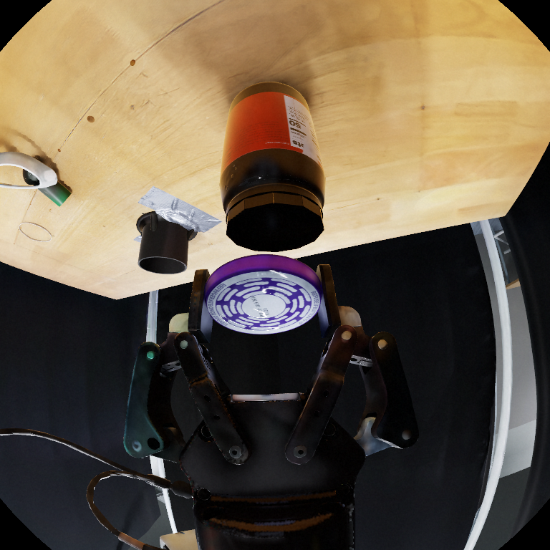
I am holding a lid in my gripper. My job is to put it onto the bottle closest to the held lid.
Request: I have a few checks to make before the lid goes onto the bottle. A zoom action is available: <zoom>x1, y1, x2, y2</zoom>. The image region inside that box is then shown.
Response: <zoom>160, 180, 390, 410</zoom>
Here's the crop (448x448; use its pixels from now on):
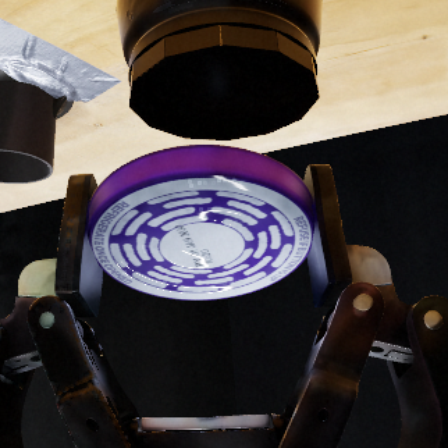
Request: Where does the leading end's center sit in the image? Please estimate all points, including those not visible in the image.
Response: (201, 223)
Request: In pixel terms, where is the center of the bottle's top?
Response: (224, 101)
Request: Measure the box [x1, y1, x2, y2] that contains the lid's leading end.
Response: [87, 143, 312, 278]
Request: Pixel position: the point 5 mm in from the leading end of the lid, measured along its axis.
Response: (201, 237)
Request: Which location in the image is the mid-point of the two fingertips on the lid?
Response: (199, 167)
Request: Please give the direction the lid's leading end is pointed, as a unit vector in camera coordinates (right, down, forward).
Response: [-0.06, -0.76, 0.65]
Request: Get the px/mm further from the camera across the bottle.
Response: 1.6
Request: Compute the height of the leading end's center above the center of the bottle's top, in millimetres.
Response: 36.9 mm
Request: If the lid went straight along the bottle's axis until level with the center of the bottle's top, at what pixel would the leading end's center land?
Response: (197, 112)
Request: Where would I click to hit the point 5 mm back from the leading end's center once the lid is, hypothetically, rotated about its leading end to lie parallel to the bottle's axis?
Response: (201, 240)
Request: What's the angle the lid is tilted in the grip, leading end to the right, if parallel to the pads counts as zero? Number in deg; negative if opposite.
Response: 0
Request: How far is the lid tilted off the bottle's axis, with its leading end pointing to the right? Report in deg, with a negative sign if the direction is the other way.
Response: -1
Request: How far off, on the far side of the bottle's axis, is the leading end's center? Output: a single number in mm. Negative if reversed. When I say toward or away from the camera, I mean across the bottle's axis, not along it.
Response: 6.2
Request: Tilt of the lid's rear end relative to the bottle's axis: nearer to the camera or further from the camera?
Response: Nearer
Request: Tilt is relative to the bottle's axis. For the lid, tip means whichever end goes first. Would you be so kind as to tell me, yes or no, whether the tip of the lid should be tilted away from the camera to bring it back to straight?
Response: No
